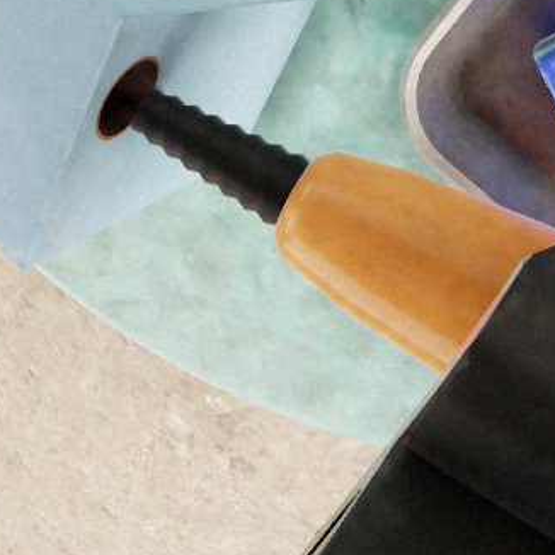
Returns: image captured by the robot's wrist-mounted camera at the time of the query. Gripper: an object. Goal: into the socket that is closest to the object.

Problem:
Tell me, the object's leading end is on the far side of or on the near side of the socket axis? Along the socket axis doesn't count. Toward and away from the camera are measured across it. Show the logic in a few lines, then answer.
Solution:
Leading end at (143, 108), socket at (128, 98)
Gap along the axis ≈ 1.1 mm
Pushed straight in, it lands at (137, 103)
Its miss has a component of 10.2 px to the far side
Scale that way ≈ 3.03 px/mm
Offset = 10.2 / 3.03 = 3.4 mm
=> Far side

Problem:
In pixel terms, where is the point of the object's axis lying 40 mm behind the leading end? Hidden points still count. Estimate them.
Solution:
(415, 260)

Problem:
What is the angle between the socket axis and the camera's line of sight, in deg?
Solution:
66°

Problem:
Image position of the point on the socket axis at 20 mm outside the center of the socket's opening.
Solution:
(256, 184)
